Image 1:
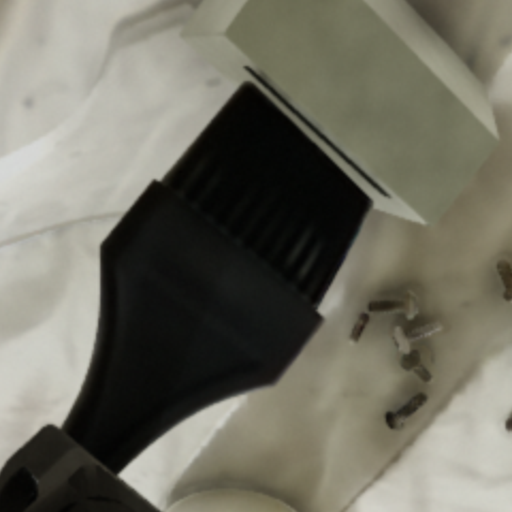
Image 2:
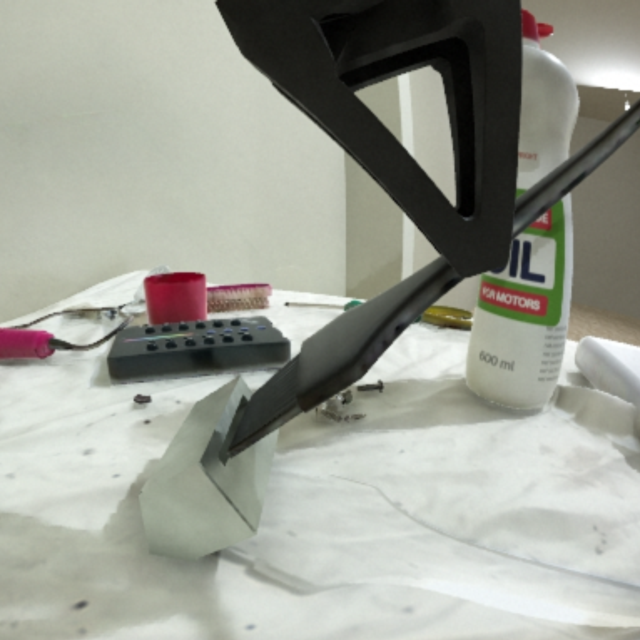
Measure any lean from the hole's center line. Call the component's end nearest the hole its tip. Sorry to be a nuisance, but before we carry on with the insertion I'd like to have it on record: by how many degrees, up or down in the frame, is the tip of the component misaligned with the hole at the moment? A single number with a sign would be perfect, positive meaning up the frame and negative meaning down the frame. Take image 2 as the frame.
-5°

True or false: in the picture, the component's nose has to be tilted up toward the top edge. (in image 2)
True

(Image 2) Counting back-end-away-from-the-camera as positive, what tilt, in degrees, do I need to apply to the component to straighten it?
4 degrees
